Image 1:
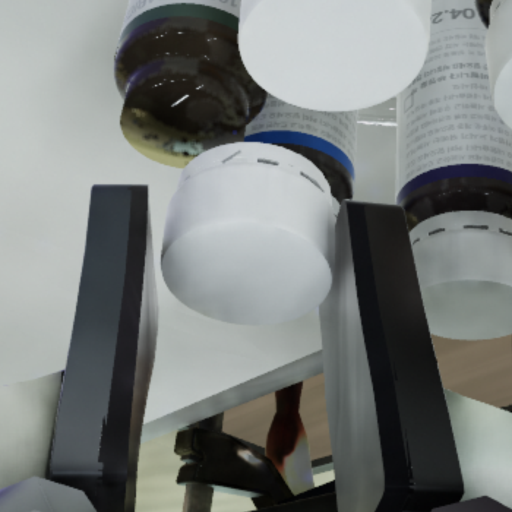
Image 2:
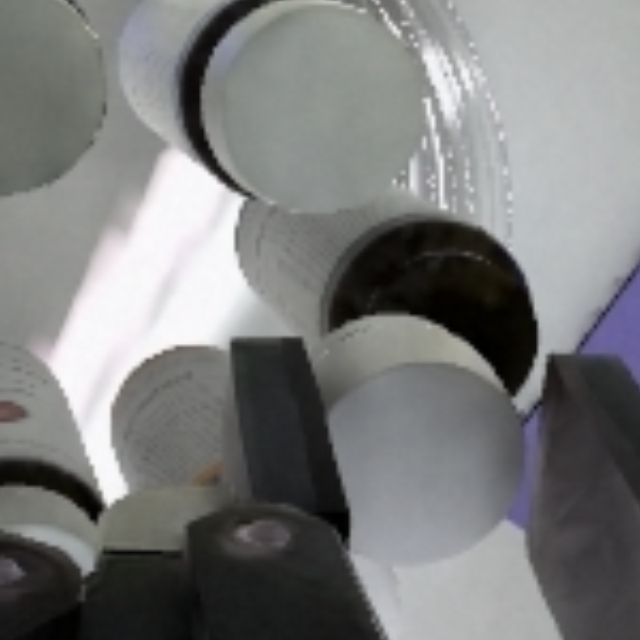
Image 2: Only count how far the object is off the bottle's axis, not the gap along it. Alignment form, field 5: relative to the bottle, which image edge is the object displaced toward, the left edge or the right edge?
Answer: Left edge
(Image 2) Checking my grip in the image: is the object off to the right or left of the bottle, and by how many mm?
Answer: Left, 11.5 mm
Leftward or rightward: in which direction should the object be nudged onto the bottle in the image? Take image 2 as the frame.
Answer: Rightward
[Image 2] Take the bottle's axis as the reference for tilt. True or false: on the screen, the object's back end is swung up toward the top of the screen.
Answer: False
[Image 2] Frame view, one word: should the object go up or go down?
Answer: up
